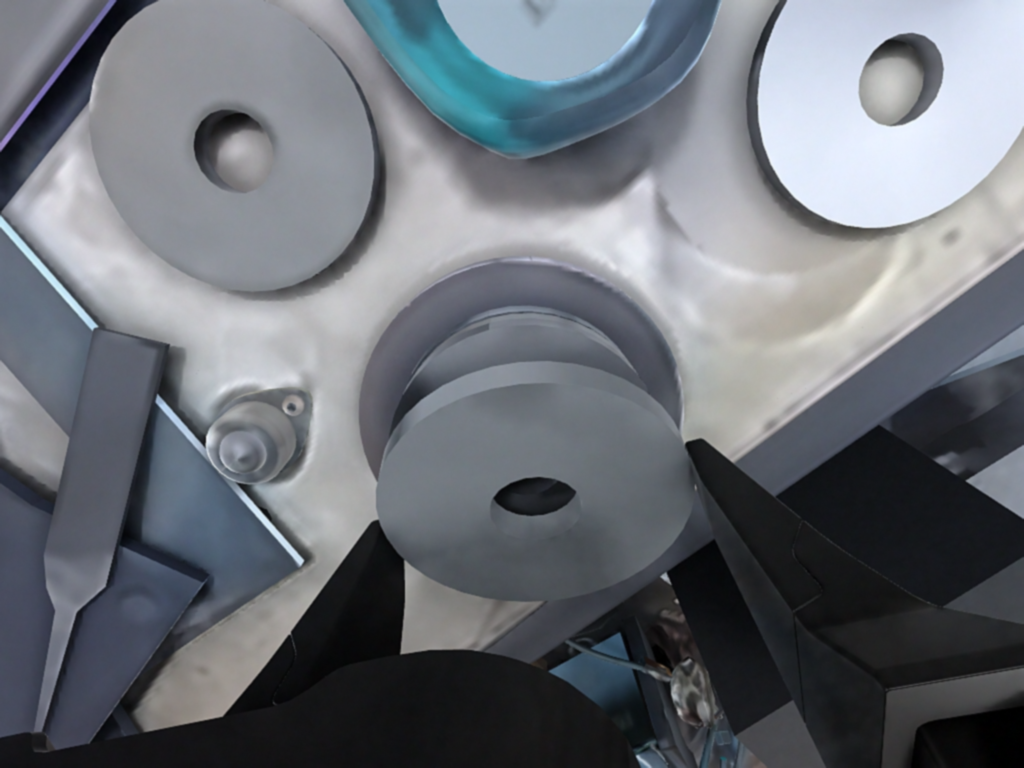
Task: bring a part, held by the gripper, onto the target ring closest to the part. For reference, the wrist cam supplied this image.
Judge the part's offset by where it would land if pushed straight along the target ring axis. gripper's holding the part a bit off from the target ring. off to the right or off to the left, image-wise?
to the right
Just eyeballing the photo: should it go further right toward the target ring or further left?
It should go further left.
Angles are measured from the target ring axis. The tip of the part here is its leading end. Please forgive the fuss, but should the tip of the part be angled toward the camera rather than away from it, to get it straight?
No
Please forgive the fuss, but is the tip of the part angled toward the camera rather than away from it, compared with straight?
Yes
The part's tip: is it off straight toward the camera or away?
Toward, by 17°.
